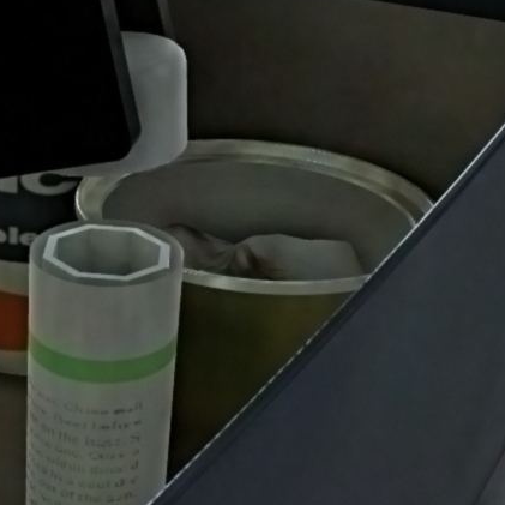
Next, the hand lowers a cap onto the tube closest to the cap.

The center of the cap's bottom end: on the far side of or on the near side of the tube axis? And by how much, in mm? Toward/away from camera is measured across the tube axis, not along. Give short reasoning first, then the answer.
Leading end at (104,146), tube at (106,251)
Gap along the axis ≈ 15.3 mm
Pushed straight on, it lands at (99,243)
Its miss has a component of 7.5 px to the far side
Scale that way ≈ 2.83 px/mm
Offset = 7.5 / 2.83 = 2.7 mm
Answer: far side, 2.7 mm

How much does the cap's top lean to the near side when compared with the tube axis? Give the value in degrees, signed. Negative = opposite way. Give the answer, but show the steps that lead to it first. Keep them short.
Leading end at (104,146)
10 mm back along its center line: (101,78)
If it were straight, that would be at (107,78)
The difference has a component of 0.2 px to the far side
At about 2.17 px/mm, that's 0.2 / 2.17 = 0.1 mm
Its top leans asin(0.1 / 10) = 1° that way, so its leading end points to the near side
Answer: -1

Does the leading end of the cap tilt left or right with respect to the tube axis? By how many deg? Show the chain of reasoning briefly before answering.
Leading end at (104,146)
10 mm back along its center line: (101,78)
If it were straight, that would be at (107,78)
The difference has a component of 6.2 px left
At about 7.13 px/mm, that's 6.2 / 7.13 = 0.9 mm
Its top leans asin(0.9 / 10) = 5° that way, so its leading end points right
Answer: right, 5 degrees

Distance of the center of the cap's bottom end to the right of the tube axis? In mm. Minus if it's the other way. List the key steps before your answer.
Leading end at (104,146), tube at (106,251)
Gap along the axis ≈ 15.3 mm
Pushed straight on, it lands at (99,243)
Its miss has a component of 7.3 px left
Scale that way ≈ 6.73 px/mm
Offset = 7.3 / 6.73 = 1.1 mm
Answer: -1.1
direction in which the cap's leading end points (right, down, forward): [0.06, 0.89, 0.46]
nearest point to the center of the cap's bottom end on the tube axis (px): (111,153)
